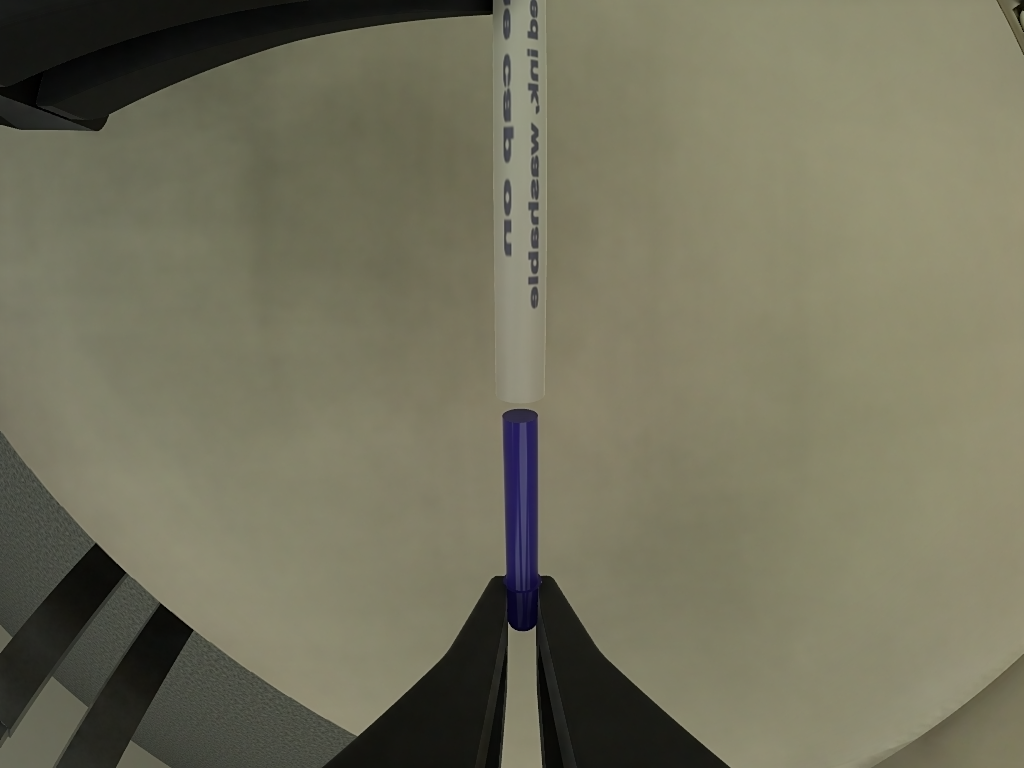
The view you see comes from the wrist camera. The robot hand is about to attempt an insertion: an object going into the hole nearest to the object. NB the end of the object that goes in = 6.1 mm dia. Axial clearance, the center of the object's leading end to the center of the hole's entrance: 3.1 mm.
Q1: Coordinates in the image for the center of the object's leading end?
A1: (520, 415)

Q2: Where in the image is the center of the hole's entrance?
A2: (520, 394)

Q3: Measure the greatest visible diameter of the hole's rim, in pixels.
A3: 41 px

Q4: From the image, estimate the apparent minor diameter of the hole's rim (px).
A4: 15 px

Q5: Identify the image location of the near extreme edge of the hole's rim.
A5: (520, 401)

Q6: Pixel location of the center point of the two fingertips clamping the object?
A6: (522, 595)

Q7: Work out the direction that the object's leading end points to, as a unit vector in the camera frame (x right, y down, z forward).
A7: [-0.02, -0.94, -0.34]

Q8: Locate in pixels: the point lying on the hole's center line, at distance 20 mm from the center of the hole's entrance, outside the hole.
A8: (520, 494)

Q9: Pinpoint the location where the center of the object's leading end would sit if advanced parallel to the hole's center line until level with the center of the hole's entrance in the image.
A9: (520, 398)

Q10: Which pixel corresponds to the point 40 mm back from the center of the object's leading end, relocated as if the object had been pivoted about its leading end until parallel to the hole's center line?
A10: (519, 591)

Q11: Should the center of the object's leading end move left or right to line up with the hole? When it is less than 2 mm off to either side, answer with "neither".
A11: neither

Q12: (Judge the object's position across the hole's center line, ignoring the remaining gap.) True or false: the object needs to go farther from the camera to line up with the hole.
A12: True
